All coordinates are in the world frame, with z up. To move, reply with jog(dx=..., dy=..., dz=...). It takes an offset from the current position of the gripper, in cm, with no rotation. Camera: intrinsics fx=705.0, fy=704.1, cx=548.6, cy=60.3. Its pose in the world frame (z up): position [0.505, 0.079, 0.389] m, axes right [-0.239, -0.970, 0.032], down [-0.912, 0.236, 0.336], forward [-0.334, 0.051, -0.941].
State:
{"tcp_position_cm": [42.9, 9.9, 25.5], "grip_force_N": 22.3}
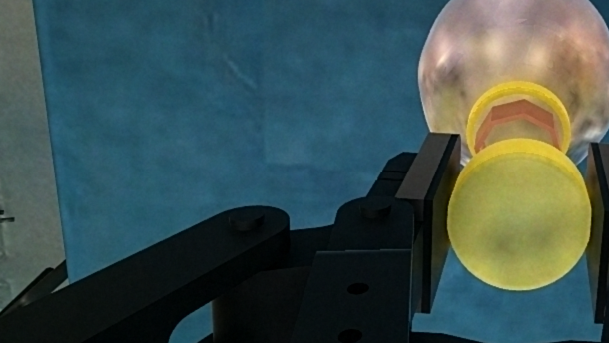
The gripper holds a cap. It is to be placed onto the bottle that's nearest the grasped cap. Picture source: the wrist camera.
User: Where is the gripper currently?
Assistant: [42.9, 9.9, 25.5]

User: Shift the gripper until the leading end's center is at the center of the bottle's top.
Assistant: jog(dx=-0.7, dy=0.3, dz=-3.7)
